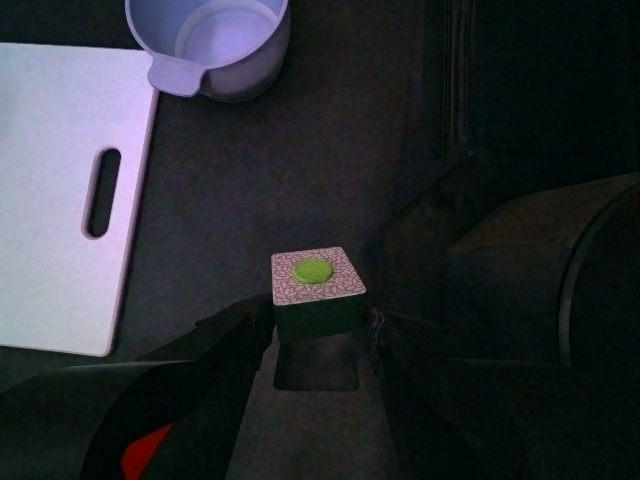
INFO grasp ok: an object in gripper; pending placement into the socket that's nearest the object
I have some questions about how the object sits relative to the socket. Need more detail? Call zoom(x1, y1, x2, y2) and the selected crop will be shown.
zoom(220, 220, 430, 430)
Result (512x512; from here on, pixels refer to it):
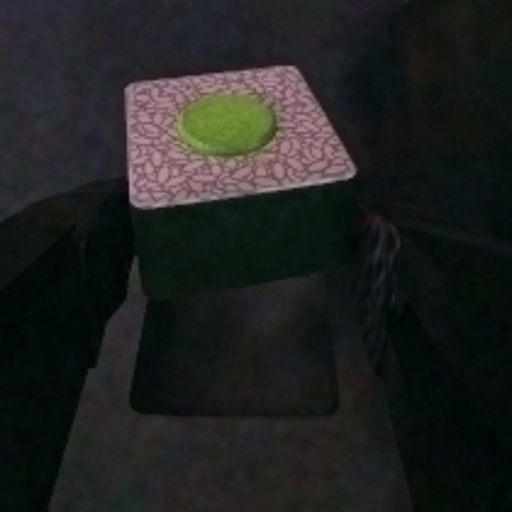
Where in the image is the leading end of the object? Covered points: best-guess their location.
x=231, y=209
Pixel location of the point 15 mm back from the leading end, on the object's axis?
x=229, y=150
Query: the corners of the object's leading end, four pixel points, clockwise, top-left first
x=134, y=162, x=292, y=140, x=353, y=268, x=142, y=308
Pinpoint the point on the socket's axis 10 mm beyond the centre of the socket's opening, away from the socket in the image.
x=235, y=285
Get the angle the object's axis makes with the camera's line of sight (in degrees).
46
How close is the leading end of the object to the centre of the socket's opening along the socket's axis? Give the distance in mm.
28.8 mm
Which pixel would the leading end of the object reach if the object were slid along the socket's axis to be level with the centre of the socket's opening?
x=234, y=302
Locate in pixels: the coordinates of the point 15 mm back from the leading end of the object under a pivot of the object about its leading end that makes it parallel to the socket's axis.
x=228, y=151
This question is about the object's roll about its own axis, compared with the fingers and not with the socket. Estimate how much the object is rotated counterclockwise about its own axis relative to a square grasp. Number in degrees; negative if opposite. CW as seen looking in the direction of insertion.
12
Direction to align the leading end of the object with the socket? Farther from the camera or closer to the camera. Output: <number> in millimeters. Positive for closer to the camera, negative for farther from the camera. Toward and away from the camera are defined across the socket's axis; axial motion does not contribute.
3.3
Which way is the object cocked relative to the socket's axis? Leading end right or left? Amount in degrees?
1° left
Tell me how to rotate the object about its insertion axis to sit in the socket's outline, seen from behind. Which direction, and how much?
Clockwise, 13 degrees
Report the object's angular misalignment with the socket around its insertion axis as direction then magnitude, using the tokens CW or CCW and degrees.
CCW 13
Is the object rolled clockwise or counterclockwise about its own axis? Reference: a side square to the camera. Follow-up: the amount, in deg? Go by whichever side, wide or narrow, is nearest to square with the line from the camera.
10° counterclockwise
